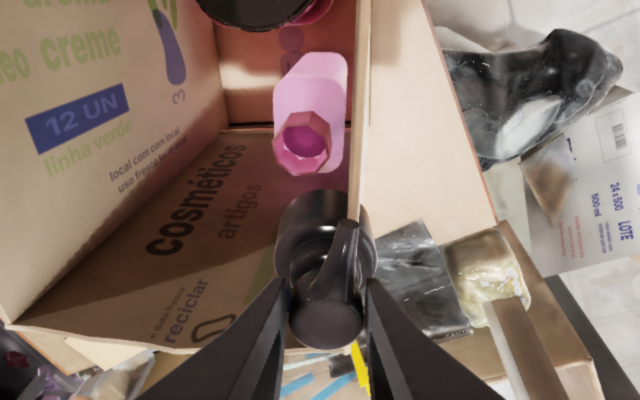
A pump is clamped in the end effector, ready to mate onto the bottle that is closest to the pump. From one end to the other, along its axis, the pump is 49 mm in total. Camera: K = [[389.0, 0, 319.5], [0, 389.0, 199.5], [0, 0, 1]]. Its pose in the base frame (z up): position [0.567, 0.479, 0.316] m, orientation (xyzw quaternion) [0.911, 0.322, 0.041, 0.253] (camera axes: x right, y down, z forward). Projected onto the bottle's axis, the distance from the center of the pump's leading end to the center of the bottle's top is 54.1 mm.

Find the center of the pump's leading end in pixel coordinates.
x=325, y=229
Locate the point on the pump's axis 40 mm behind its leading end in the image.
x=326, y=302
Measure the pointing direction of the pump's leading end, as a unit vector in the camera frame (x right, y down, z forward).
[0.00, -0.47, 0.88]
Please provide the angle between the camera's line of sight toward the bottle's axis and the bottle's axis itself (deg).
23 degrees
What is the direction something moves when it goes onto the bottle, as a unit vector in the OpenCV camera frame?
[0.09, -0.49, 0.87]
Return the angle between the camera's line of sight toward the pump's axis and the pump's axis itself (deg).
32 degrees
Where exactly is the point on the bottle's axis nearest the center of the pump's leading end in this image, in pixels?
x=281, y=204
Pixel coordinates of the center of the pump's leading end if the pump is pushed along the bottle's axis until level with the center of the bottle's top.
x=333, y=170
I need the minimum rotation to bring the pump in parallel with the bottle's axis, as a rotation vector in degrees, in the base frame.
[4, -3, 0]
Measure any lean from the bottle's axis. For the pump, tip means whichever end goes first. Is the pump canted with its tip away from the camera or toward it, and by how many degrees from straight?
Tip away from the camera, 2°
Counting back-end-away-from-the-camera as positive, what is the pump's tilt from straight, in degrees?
-2 degrees
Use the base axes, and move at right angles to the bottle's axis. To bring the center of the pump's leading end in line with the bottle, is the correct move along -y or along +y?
-y
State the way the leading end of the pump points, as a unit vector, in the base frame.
[-0.05, -0.07, -1.00]
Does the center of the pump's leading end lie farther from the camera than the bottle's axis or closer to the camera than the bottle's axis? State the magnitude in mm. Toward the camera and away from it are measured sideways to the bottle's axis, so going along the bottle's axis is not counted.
farther, 6.6 mm
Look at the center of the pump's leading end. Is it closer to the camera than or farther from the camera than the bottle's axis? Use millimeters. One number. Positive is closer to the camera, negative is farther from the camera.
-6.6
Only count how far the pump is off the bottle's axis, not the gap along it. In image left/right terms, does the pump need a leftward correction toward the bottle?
Yes
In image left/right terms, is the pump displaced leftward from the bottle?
No
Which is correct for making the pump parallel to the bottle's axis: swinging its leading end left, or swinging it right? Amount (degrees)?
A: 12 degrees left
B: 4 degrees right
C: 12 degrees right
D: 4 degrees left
B
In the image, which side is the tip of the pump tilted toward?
Left
